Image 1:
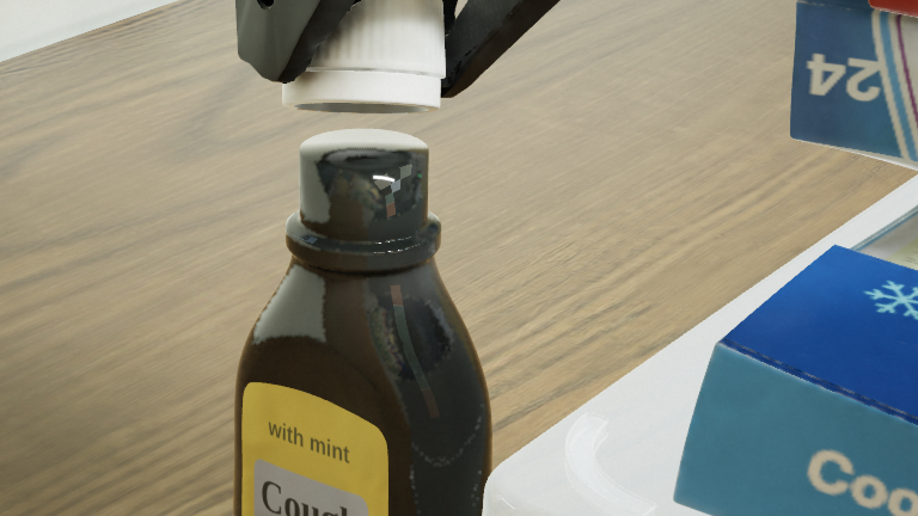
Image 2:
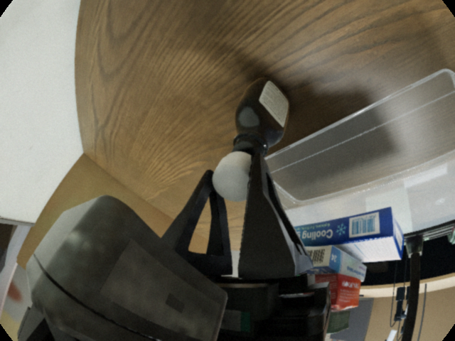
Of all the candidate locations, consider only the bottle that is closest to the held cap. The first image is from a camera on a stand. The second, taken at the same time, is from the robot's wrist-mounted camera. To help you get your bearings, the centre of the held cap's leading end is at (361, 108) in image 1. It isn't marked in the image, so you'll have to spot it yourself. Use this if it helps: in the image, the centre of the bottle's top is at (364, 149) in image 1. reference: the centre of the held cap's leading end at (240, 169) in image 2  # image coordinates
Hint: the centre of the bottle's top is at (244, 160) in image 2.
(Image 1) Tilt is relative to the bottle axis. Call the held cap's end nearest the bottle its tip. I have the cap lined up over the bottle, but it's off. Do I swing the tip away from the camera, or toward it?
Away from the camera.
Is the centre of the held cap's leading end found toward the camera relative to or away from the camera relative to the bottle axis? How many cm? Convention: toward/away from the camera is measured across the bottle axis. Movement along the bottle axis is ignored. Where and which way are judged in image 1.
0.08 cm toward
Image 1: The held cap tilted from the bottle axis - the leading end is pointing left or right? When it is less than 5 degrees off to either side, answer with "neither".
neither
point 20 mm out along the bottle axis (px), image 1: (364, 45)
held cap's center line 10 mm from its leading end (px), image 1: (362, 53)
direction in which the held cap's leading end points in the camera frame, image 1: [-0.03, 1.00, -0.02]
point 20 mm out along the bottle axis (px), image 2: (236, 181)
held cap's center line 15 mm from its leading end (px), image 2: (235, 179)
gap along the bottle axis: 0.82 cm
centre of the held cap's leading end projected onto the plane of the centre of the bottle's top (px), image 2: (243, 161)
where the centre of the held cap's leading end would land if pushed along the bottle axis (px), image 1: (360, 150)
